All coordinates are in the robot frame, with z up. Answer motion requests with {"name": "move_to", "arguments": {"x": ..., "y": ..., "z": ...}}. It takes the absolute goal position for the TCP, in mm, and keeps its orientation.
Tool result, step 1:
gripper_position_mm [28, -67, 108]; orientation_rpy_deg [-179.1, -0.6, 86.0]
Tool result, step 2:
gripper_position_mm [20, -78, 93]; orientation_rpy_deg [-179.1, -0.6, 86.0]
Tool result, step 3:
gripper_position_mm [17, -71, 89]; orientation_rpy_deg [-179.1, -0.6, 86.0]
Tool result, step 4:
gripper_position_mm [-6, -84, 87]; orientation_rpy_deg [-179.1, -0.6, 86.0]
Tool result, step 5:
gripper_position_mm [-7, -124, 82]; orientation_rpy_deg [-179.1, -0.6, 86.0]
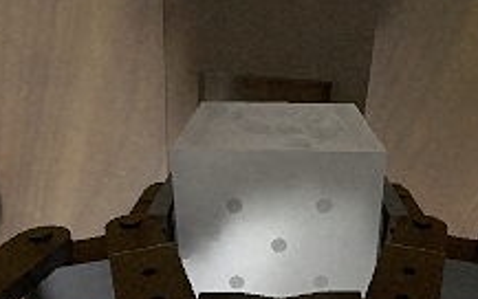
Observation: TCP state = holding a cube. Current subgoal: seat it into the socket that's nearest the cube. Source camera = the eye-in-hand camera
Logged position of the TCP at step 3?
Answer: [17, -71, 89]
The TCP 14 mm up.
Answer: {"name": "move_to", "arguments": {"x": -7, "y": -124, "z": 96}}
